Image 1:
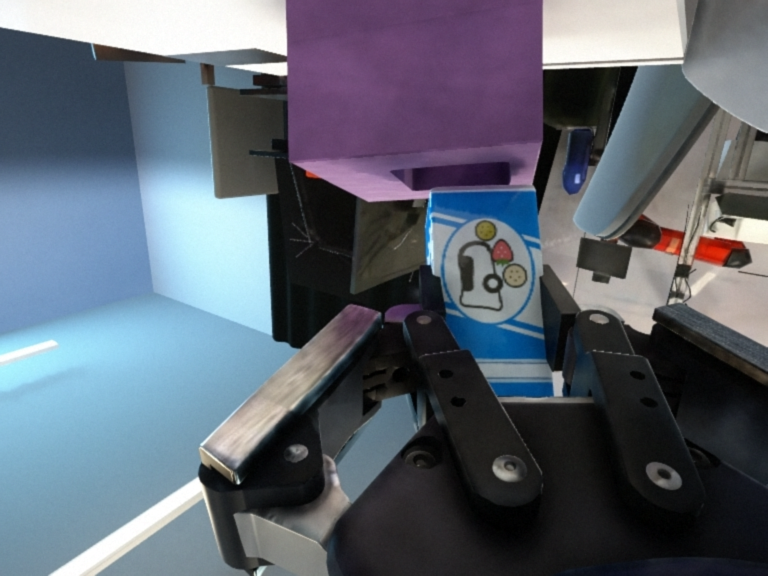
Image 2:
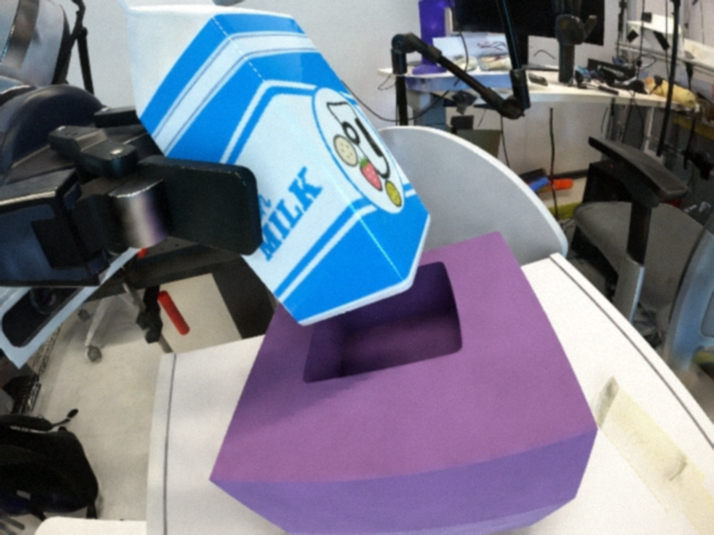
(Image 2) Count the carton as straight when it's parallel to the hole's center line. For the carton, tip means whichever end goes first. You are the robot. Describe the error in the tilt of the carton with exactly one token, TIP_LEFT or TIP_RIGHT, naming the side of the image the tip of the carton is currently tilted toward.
TIP_RIGHT
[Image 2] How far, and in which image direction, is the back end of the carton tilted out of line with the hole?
12° to the left
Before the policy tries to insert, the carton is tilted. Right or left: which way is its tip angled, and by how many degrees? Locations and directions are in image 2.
Right, 12 degrees
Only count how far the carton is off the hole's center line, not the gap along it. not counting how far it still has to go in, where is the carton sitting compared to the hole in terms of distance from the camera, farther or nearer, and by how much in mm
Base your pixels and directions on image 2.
farther, 7 mm
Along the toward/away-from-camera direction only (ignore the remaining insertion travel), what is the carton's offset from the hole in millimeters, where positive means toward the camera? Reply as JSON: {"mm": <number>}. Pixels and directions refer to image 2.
{"mm": -7}
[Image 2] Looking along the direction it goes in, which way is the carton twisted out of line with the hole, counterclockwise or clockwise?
It's twisted 13° clockwise out of line.
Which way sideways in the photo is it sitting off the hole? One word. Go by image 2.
right
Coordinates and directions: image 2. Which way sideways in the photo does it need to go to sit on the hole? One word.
left
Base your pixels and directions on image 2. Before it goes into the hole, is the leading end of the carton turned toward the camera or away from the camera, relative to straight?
toward
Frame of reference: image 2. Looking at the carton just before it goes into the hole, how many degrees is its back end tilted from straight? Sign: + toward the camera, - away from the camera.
-7°
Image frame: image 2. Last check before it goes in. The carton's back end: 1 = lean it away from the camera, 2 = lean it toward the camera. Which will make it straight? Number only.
2
